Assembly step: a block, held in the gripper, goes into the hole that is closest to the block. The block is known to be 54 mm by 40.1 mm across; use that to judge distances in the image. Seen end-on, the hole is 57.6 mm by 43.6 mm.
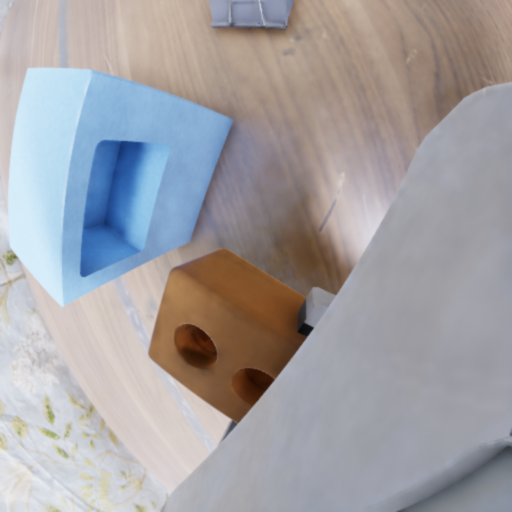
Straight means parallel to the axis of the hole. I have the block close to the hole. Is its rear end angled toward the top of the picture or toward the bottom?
Bottom
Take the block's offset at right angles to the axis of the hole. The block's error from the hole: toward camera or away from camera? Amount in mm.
Away from camera, 28.4 mm.
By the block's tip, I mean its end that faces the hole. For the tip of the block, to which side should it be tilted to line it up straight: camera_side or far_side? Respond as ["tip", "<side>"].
["tip", "camera_side"]
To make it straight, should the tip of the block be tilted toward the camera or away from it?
The tip should be tilted 3° toward the camera.
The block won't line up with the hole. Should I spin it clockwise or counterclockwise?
Spin it 2° counterclockwise.
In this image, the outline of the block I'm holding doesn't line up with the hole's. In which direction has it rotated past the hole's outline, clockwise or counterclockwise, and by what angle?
Clockwise, 2°.
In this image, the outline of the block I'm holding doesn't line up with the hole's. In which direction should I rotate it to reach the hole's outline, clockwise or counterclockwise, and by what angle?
Counterclockwise, 2°.
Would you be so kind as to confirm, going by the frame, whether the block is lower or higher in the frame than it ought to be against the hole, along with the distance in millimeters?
Lower, 21.3 mm
